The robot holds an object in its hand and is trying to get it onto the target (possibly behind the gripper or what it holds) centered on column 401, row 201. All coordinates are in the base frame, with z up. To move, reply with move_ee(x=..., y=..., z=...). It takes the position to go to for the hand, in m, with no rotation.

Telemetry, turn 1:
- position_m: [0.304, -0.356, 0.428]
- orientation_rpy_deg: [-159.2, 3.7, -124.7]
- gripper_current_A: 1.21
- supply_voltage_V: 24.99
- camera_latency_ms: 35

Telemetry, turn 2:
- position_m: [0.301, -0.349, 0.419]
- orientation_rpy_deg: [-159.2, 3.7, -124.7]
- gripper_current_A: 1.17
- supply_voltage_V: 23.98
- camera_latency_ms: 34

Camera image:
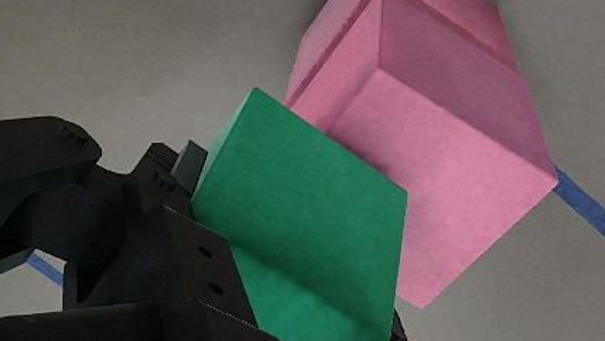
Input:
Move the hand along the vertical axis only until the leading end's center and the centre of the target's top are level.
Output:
move_ee(x=0.301, y=-0.349, z=0.414)
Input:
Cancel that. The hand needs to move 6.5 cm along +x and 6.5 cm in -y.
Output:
move_ee(x=0.366, y=-0.414, z=0.419)
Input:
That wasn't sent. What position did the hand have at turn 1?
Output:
[0.304, -0.356, 0.428]
